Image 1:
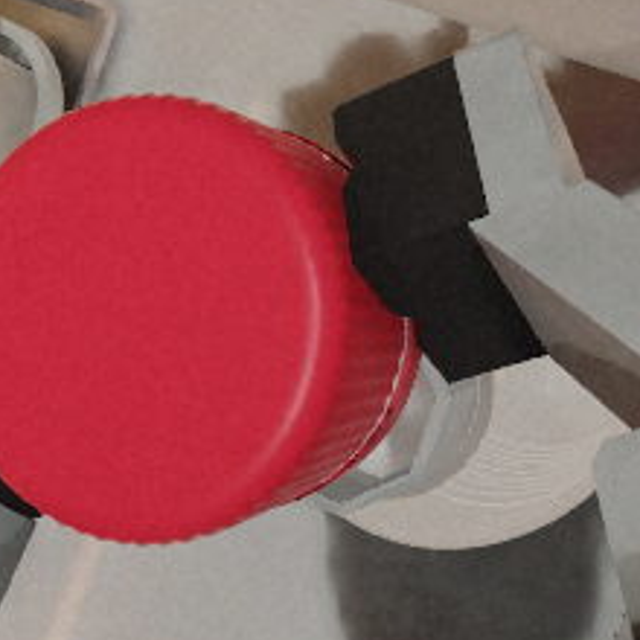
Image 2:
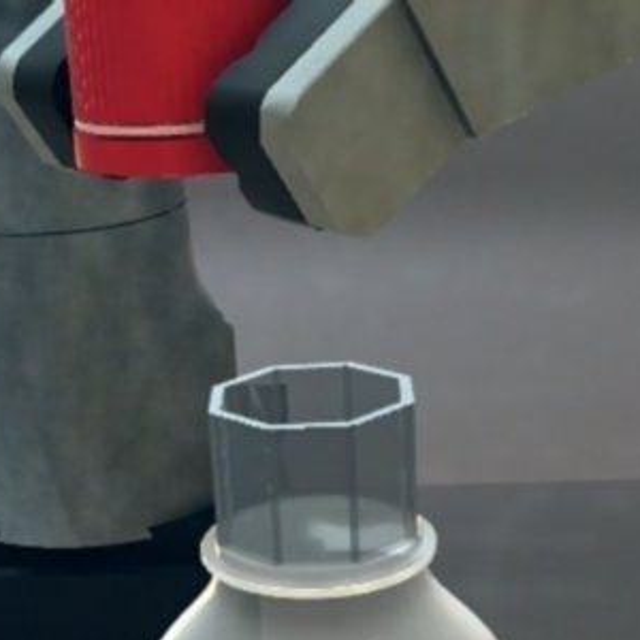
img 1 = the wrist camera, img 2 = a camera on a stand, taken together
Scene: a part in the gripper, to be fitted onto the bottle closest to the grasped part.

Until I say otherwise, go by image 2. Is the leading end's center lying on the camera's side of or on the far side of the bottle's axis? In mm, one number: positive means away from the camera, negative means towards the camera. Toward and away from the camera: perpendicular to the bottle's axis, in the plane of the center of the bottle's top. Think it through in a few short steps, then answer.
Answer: Image 2: leading end at (214, 153), bottle at (310, 394)
Image 1: leading end at (244, 316), bottle at (335, 398)
Let g be the gap along the axis, d the offset away from image 2's camera, and s the offset to the right in image 2
s ≈ -9.7 mm
In image 2 it looks 28.1 mm out along the axis: 0.95 g + 0.31 d + 0.01 s = 28.1
In image 1 it looks 5.5 mm out along the axis: 0.31 g - 0.79 d + 0.53 s = 5.5
Solving: g = 30.2 mm, d = -1.6 mm
Answer: -1.6

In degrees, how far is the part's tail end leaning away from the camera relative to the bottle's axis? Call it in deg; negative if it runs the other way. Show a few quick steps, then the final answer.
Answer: If it were straight, the part would be seen about 80° from end-on
It's seen about 81° from end-on
Its tail end leans 81 - 80 = 1° away from the camera, so its leading end points towards the camera
Answer: 1
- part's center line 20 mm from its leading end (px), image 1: (131, 317)
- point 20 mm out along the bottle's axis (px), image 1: (271, 417)
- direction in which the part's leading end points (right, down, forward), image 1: [0.31, 0.04, 0.95]
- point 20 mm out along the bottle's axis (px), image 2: (302, 231)
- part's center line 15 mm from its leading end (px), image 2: (203, 17)
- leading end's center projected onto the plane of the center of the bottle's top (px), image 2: (230, 403)
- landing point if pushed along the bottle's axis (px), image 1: (347, 312)

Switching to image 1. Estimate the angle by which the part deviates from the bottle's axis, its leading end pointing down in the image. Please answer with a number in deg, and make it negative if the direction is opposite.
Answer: 0
